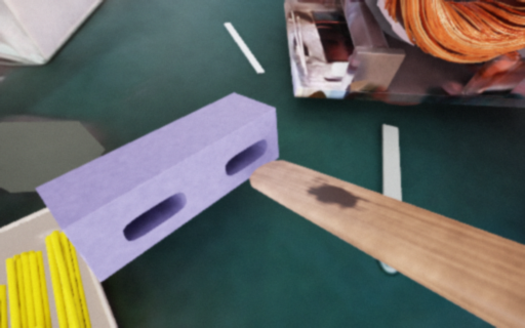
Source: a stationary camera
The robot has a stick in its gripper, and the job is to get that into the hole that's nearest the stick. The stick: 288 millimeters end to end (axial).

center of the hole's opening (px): (247, 157)
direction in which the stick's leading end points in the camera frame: [-0.70, -0.30, 0.65]
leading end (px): (259, 168)

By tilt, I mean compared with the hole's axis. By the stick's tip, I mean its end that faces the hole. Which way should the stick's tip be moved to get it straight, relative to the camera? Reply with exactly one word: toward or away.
toward

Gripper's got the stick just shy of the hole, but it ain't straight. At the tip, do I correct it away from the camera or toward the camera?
Toward

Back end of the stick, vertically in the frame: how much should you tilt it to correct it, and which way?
3°, down

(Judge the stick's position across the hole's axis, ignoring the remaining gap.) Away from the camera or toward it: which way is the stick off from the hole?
away

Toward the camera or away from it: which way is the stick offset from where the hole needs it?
Away
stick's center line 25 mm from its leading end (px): (300, 187)
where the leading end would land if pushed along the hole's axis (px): (249, 163)
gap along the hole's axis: 7 mm
